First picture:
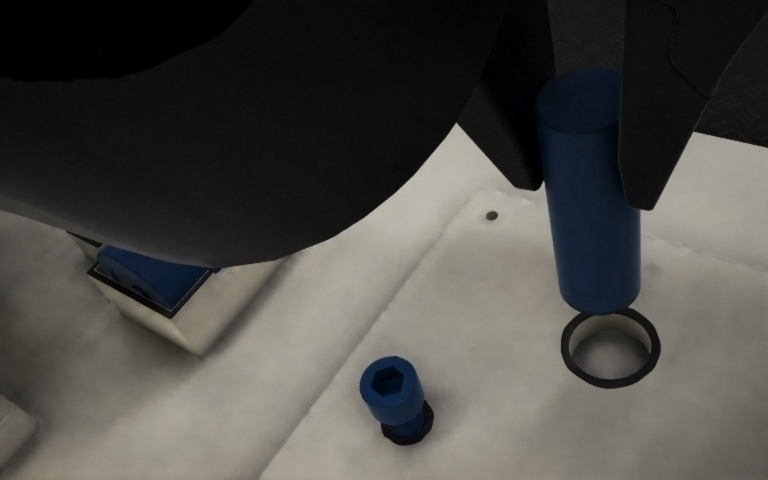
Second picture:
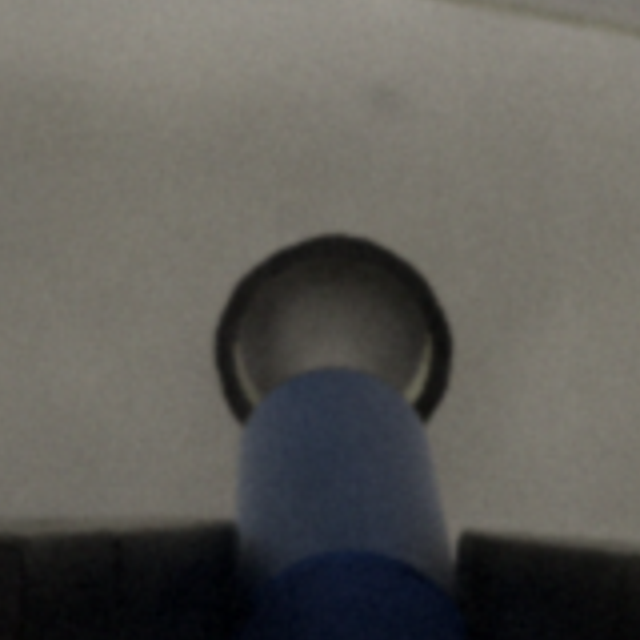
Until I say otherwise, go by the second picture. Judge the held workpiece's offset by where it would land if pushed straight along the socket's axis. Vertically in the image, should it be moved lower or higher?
Higher
